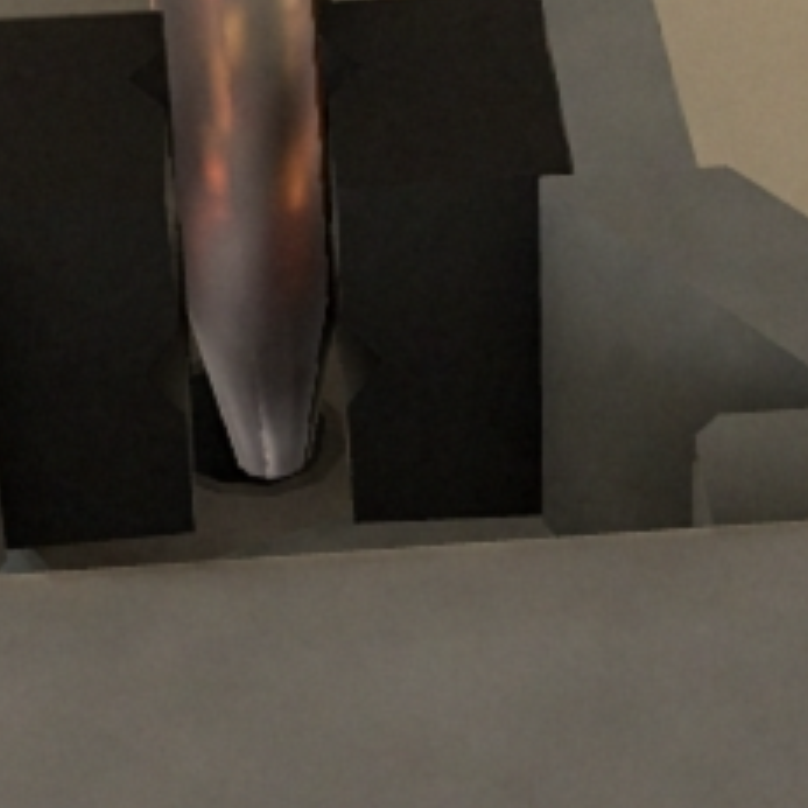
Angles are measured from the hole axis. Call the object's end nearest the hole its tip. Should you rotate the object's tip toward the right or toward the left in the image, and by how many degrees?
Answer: Toward the left, 9.1°
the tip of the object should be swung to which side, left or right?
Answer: left
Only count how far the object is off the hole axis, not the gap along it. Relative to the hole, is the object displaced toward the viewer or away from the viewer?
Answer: Toward the viewer
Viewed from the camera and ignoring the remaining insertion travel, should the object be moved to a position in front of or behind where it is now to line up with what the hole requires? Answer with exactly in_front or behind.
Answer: behind
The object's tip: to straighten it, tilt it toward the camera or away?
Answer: Away, by 3.3°.
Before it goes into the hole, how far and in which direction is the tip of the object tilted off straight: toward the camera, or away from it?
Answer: 3.3° toward the camera
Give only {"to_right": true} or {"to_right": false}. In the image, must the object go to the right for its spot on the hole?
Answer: {"to_right": false}
